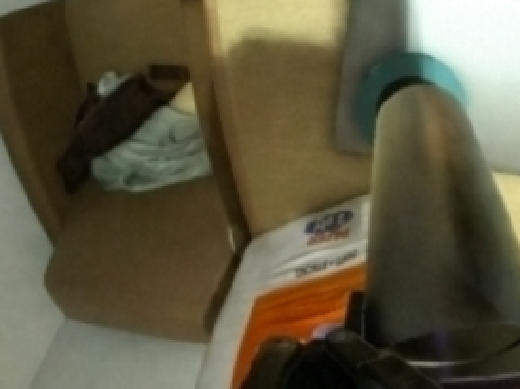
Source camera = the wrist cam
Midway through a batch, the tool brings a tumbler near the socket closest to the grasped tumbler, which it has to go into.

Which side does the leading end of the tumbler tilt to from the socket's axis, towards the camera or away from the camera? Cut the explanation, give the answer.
Towards

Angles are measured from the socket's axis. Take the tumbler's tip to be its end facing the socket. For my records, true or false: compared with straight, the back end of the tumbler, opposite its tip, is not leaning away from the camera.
False

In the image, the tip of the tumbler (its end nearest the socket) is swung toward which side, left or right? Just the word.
right

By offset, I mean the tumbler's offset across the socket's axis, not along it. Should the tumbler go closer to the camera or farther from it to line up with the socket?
Farther

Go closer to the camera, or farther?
Farther.
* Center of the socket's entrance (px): [412, 111]
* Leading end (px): [421, 125]
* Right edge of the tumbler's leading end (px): [466, 116]
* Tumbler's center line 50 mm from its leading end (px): [428, 162]
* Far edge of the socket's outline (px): [419, 140]
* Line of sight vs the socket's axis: 19°

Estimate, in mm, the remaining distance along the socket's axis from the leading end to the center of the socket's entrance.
Unclear at this size: about 91 to 131 mm. A closer look would settle it.
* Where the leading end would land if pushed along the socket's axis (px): [411, 88]
